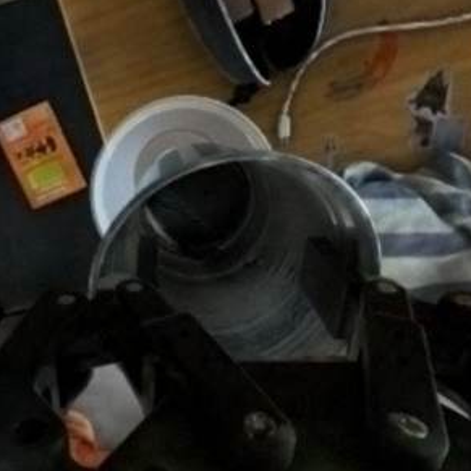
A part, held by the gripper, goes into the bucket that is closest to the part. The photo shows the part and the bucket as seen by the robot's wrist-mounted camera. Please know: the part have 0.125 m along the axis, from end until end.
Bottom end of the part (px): (194, 197)
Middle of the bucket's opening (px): (184, 197)
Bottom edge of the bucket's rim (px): (182, 283)
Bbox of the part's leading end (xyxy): [141, 143, 248, 246]
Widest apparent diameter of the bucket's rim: 183 px
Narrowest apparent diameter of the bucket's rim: 178 px
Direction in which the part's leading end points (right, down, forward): [-0.01, -0.42, 0.91]

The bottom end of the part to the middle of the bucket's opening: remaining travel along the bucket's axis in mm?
Hard to tell when looking along the axis: probably 0 to 17 mm. A side view would help.
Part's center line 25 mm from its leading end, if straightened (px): (197, 203)
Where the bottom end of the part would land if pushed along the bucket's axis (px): (194, 196)

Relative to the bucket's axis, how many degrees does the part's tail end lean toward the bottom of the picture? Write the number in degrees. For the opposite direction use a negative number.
8

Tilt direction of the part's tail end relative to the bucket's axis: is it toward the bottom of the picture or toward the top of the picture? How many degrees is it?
Down, 8°

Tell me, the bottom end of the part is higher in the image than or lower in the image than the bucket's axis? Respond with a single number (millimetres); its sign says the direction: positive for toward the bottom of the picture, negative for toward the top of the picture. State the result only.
-1

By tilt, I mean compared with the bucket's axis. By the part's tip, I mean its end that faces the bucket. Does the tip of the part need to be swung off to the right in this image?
Yes.

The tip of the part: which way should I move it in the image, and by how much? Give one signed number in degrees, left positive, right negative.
-3°
